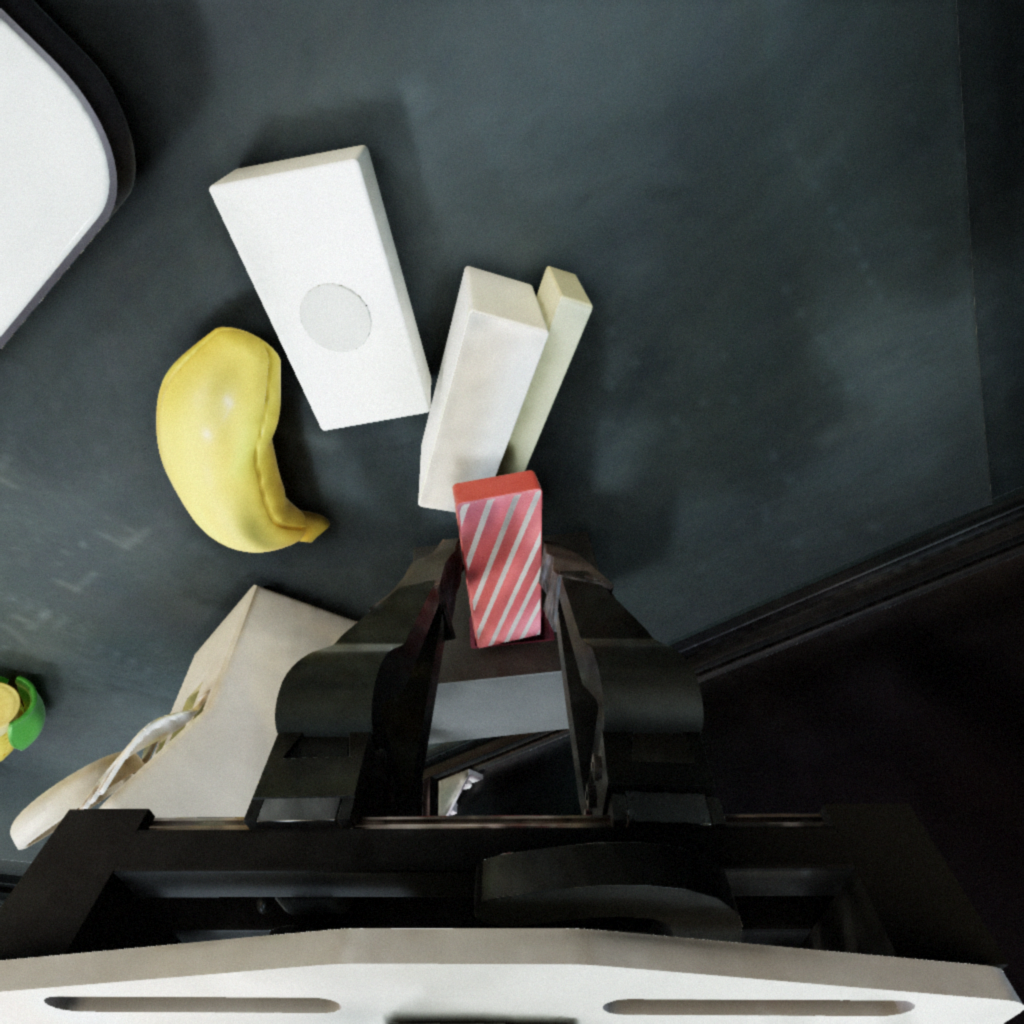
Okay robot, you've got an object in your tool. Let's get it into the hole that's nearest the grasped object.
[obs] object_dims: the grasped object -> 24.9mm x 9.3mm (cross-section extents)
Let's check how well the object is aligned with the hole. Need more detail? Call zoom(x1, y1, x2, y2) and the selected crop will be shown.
zoom(400, 470, 640, 710)
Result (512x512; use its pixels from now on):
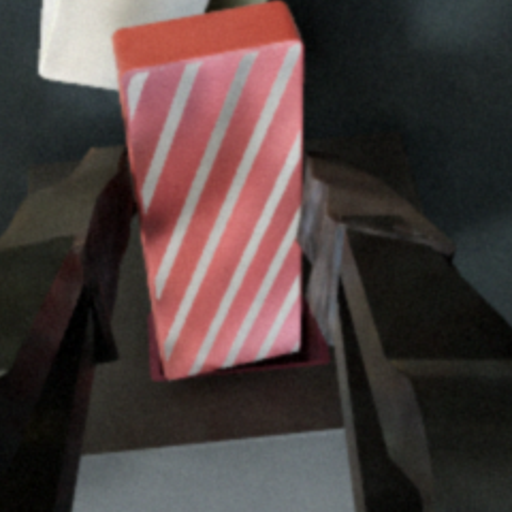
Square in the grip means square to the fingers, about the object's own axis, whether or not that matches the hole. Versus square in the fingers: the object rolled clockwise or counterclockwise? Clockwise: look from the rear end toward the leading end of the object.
Counterclockwise
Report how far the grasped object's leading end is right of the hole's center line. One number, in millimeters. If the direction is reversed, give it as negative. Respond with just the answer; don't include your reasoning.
-1.7
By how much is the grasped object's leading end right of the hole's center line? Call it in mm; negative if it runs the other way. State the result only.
-1.7
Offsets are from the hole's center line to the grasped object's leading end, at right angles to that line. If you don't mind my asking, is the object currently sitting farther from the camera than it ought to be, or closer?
closer
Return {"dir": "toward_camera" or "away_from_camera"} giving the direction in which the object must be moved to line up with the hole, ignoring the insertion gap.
{"dir": "away_from_camera"}
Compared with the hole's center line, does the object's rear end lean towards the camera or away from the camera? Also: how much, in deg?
1.2° towards
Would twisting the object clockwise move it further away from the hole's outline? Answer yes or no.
No
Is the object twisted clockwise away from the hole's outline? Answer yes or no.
No
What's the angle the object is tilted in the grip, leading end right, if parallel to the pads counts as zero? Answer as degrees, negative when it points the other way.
0.1
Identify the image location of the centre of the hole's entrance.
[237, 337]
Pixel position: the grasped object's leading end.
[228, 345]
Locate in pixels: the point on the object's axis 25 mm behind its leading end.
[222, 261]
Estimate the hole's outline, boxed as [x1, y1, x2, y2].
[156, 299, 321, 376]
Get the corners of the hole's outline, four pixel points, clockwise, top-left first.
[156, 314], [310, 299], [321, 360], [160, 376]
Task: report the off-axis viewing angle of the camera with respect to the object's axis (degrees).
33.0
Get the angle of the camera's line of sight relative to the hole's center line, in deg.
34.6
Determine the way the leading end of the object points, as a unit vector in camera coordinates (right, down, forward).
[0.03, 0.72, 0.70]
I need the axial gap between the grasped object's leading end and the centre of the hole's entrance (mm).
2.1
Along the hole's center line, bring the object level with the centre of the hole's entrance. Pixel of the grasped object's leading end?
[229, 352]
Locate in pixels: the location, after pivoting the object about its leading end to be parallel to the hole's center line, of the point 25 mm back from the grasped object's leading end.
[223, 259]
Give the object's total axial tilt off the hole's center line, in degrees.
1.3
